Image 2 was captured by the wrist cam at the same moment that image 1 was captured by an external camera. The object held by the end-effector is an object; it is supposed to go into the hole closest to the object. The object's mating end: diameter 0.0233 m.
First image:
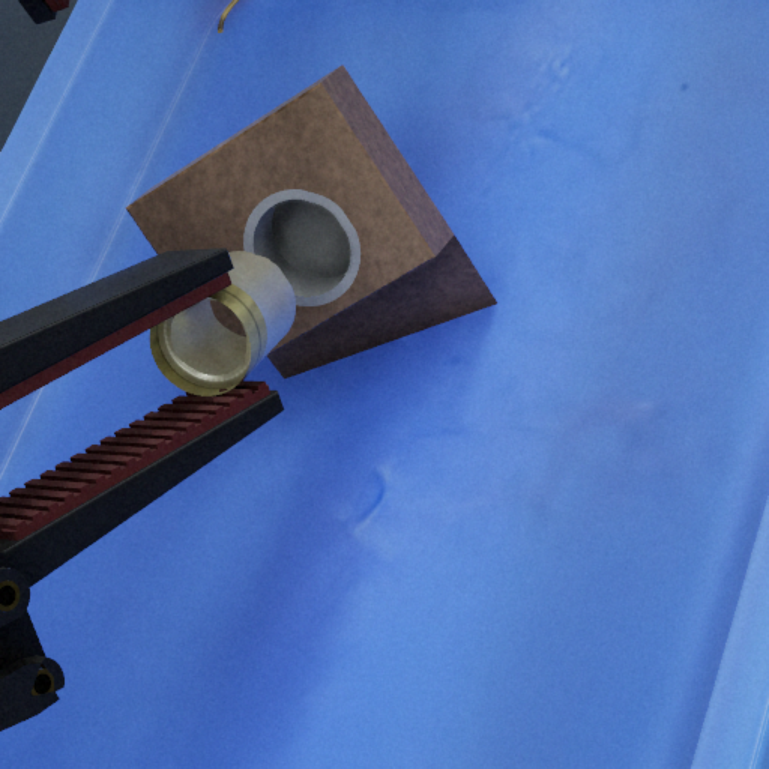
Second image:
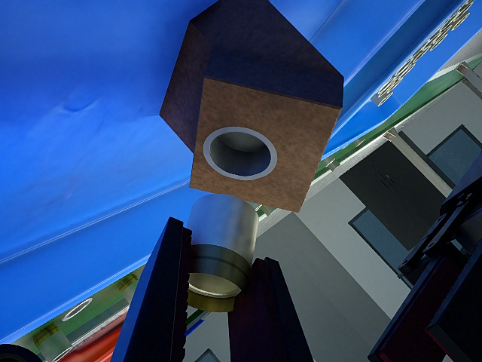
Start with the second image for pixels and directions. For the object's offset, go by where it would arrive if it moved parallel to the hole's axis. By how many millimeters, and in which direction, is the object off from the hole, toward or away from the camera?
3.0 mm toward the camera
